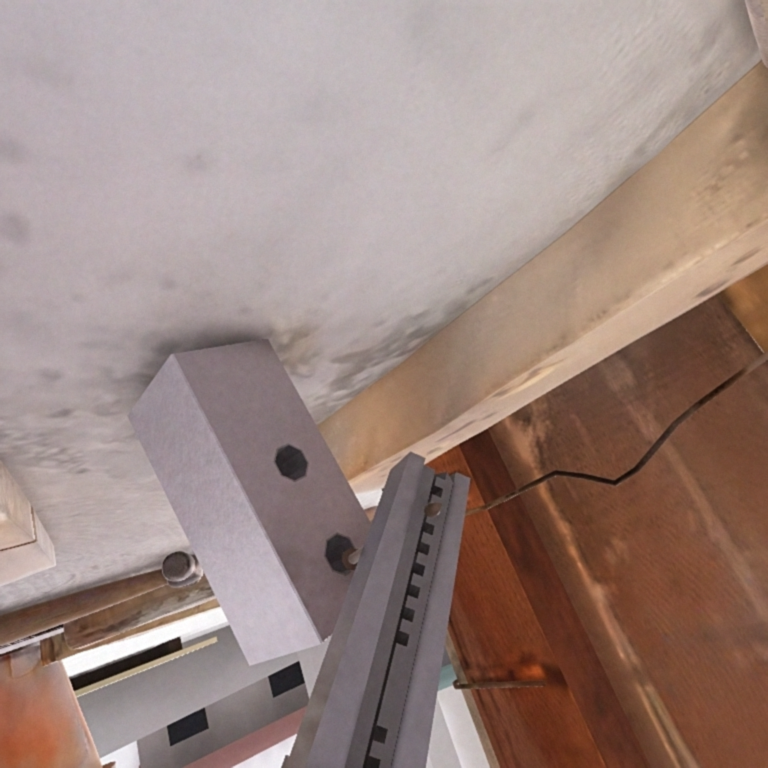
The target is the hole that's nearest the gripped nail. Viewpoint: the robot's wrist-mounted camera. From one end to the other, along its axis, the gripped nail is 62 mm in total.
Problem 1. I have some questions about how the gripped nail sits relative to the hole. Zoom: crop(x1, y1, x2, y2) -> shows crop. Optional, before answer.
crop(270, 500, 380, 610)
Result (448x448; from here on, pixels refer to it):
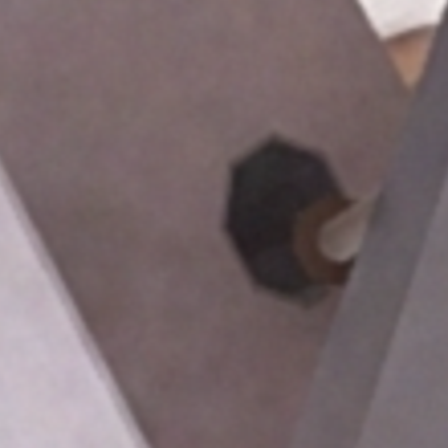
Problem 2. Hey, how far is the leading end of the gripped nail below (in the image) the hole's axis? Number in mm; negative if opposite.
2.8
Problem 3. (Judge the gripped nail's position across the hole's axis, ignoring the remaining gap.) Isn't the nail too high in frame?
No
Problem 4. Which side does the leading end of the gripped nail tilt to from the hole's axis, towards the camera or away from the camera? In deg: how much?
22° away
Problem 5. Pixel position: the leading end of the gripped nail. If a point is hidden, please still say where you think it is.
(332, 243)
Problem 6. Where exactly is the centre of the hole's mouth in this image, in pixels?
(290, 219)
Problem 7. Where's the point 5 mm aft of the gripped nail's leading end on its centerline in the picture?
(352, 230)
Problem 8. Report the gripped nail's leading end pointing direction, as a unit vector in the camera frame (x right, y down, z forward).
[-0.33, 0.47, 0.82]
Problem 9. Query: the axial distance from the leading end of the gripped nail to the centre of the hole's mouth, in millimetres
3.4
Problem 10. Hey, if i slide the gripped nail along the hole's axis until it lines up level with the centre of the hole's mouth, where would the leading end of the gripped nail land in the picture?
(305, 255)
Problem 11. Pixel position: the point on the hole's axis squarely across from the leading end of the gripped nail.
(317, 206)
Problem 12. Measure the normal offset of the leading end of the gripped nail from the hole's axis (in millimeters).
2.8
